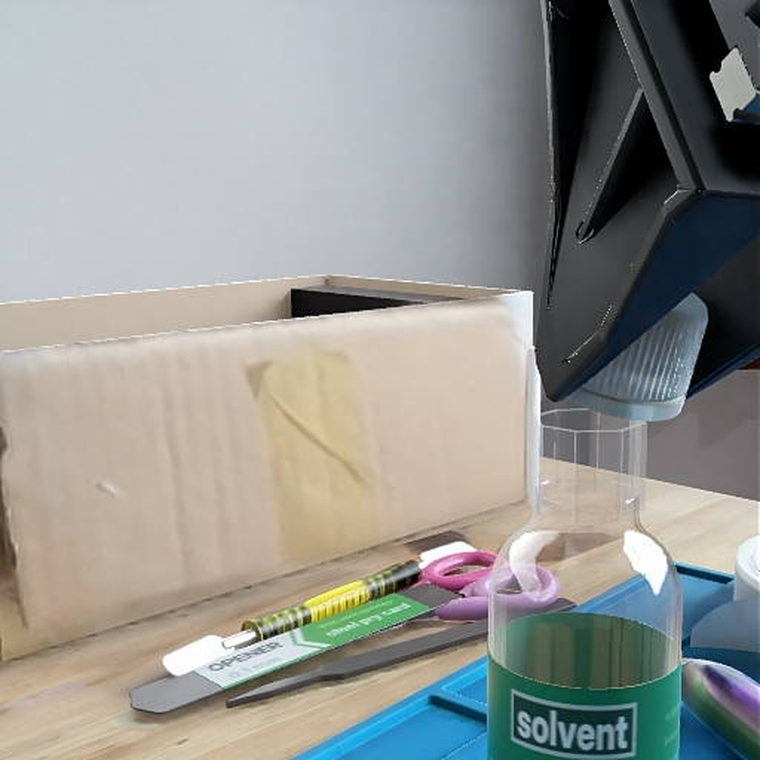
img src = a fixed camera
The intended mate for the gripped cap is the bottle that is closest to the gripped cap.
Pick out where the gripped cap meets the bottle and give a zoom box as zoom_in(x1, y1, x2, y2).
zoom_in(470, 260, 750, 540)
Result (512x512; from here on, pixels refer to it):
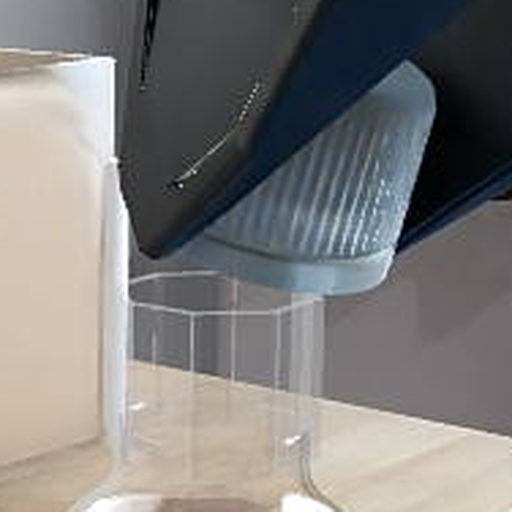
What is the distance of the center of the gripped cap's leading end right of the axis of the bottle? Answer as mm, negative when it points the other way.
5
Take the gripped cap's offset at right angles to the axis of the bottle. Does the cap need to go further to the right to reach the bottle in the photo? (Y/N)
N
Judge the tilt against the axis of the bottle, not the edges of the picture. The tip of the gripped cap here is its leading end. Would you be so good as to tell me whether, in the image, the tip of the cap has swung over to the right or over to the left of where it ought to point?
It has swung 13° over to the left.
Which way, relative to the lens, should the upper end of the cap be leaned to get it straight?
Away from the lens
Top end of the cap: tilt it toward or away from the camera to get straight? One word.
away
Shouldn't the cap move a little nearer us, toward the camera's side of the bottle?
No
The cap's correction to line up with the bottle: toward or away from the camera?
Away
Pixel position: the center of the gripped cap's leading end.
[256, 236]
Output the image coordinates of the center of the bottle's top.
[214, 292]
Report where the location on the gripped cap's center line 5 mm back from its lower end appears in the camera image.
[267, 199]
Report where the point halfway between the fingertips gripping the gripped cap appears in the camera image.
[236, 159]
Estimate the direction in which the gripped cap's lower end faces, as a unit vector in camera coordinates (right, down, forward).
[-0.18, 0.91, 0.38]
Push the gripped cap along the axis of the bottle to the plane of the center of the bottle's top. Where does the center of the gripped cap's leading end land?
[255, 299]
